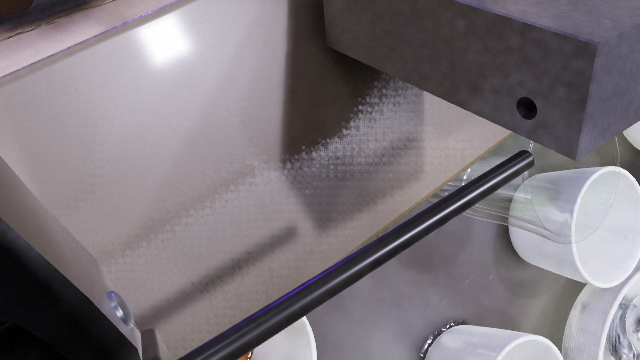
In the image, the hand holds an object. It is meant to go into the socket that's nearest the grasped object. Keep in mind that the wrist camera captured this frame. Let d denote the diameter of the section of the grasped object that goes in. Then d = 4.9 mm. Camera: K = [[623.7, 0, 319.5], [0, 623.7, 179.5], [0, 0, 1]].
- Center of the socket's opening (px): (526, 108)
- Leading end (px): (529, 157)
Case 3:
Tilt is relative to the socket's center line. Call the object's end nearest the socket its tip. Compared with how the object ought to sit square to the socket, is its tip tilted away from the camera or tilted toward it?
Toward it
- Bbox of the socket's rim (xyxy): [516, 96, 537, 119]
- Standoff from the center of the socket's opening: 8 mm
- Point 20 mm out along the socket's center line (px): (466, 141)
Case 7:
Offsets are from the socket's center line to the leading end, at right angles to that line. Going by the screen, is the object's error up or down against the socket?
The error is down on the screen.
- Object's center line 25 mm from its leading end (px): (442, 211)
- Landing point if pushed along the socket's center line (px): (552, 143)
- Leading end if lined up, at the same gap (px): (503, 121)
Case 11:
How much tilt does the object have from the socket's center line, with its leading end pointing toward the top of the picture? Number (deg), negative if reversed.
1
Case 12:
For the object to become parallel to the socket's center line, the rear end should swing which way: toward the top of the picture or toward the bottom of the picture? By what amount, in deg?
1° up
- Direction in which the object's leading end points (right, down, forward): [0.82, -0.46, 0.32]
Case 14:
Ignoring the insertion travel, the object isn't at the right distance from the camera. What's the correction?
Move it farther from the camera.
